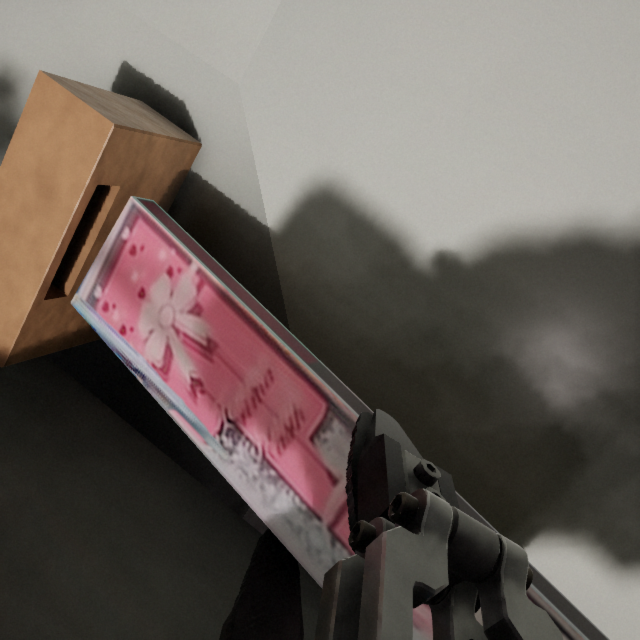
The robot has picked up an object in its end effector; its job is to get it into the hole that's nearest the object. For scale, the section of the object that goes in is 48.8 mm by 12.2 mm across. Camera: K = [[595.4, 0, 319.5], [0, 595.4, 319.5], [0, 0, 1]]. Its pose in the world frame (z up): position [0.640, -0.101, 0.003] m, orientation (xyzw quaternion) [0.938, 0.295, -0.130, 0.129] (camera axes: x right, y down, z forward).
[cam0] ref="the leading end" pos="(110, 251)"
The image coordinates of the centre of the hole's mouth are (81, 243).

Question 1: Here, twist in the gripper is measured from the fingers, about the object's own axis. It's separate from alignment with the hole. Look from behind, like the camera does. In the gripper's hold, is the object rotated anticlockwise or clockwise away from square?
It's rotated clockwise by 1.7 degrees.
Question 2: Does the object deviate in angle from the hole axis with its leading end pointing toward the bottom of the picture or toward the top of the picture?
Up
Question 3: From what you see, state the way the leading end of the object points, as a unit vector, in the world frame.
[-0.98, 0.05, -0.18]
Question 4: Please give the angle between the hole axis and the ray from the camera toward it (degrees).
58.9°
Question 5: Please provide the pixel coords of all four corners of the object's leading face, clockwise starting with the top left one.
(130, 194), (153, 199), (93, 302), (69, 302)
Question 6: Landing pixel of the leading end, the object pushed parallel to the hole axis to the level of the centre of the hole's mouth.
(90, 235)
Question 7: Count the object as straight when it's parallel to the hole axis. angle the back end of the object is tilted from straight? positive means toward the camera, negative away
+7.8°
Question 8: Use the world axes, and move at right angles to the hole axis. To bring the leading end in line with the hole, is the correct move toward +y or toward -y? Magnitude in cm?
-y, 0.35 cm
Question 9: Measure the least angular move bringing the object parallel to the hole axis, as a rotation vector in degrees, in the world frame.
[0, 10, 3]
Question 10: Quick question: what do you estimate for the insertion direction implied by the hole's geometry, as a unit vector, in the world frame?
[-1.00, 0.00, 0.00]
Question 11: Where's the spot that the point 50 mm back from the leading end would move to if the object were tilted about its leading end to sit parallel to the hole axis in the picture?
(214, 331)
